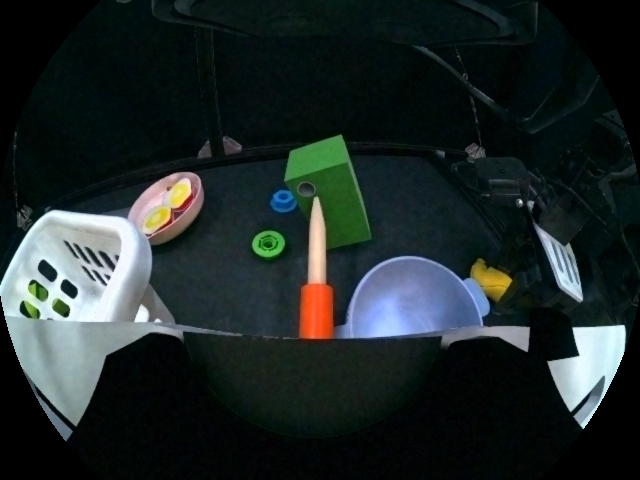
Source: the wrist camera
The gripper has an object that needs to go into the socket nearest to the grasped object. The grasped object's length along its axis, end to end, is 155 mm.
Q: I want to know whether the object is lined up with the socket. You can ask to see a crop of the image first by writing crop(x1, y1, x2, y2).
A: crop(260, 160, 360, 260)
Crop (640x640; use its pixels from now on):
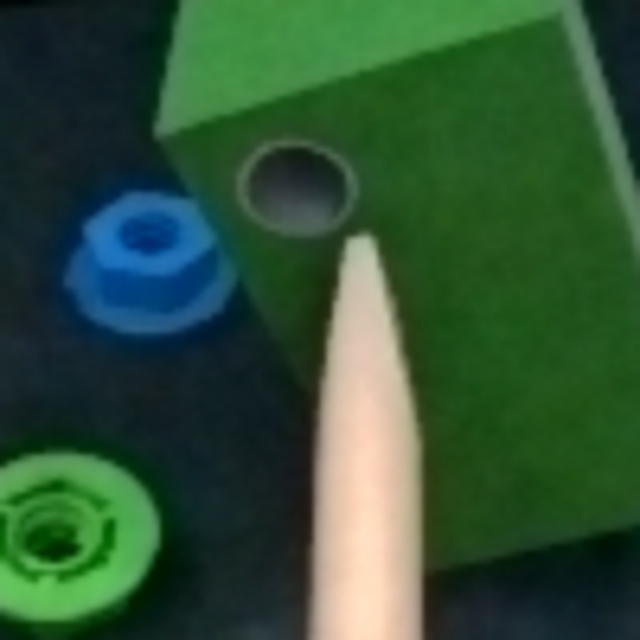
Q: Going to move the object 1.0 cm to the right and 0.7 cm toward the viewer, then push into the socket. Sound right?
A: Not yet. That move goes the wrong way. Swing the object's rear end 5 degrees toward the viewer, pivoting on its leading end. Shift the object 1.0 cm to the left and 0.7 cm toward the viewer. Then push it straight in.
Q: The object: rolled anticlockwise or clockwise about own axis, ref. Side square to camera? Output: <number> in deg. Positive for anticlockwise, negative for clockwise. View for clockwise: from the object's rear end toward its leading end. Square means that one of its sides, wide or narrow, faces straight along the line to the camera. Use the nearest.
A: +14
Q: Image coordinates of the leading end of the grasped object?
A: (371, 267)
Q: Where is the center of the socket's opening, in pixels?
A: (297, 189)
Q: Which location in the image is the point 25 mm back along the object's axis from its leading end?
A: (369, 420)
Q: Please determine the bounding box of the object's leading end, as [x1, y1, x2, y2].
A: [346, 230, 395, 302]
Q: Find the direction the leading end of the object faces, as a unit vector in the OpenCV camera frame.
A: [0.01, -0.83, 0.55]
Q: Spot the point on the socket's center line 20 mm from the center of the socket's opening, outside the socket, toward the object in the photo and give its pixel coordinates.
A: (291, 293)
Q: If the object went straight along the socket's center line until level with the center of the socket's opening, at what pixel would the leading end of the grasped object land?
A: (371, 234)
